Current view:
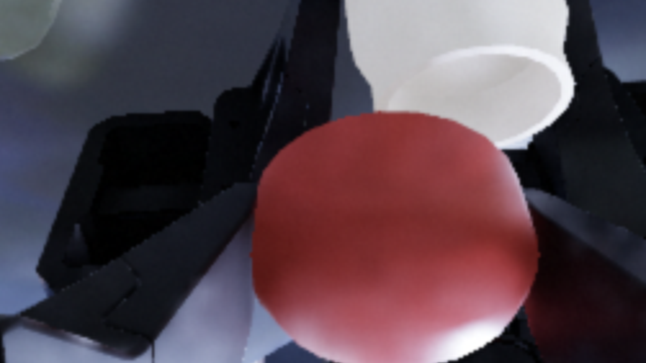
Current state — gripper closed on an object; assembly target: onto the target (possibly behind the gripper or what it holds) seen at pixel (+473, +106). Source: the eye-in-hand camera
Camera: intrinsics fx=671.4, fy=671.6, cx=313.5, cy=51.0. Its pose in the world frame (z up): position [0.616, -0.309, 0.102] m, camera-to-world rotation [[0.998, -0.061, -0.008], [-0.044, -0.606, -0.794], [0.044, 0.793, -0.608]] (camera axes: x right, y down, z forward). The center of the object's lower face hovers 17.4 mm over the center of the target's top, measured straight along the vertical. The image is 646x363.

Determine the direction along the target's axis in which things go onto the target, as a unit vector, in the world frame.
[0.00, 0.00, -1.00]
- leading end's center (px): (386, 209)
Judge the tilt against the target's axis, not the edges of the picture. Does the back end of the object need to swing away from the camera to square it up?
Yes
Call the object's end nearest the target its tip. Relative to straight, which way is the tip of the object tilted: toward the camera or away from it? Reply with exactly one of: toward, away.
away
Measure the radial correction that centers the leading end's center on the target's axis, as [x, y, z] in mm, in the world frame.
[16.9, 1.3, 0.0]
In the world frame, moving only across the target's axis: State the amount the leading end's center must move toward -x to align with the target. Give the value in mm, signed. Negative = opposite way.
-16.9
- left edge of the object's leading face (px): (258, 227)
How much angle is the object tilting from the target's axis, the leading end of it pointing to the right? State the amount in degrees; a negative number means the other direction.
-1
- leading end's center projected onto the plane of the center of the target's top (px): (375, 116)
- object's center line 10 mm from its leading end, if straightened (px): (393, 272)
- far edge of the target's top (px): (475, 152)
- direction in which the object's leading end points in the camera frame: [0.01, -0.59, 0.80]
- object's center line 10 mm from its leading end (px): (391, 262)
